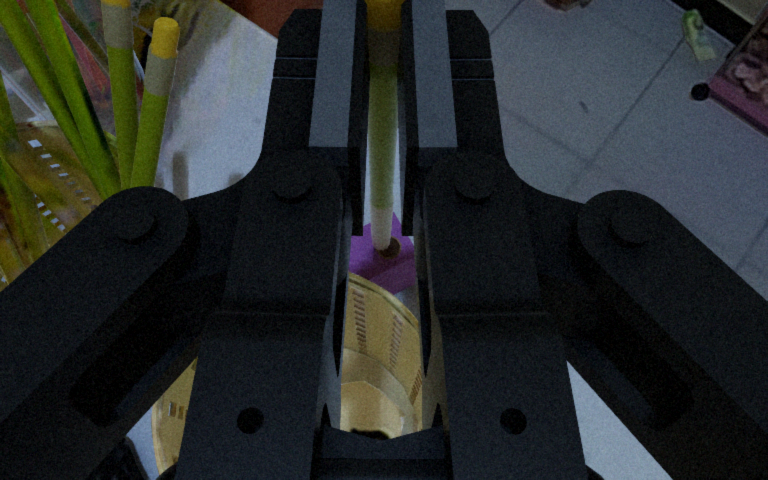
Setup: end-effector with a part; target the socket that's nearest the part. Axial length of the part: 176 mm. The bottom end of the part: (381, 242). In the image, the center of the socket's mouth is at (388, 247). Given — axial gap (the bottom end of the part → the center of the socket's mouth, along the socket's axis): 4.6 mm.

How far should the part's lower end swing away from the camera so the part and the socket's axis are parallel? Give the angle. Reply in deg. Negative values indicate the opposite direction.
-9.5

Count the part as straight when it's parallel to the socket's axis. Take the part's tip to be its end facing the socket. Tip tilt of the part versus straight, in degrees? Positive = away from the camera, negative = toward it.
+9.5°
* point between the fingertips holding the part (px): (383, 48)
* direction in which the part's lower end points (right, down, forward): [-0.01, 0.22, 0.98]
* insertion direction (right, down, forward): [-0.01, 0.38, 0.92]
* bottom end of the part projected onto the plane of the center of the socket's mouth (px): (380, 246)
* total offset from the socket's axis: 3 mm
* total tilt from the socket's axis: 9.5°
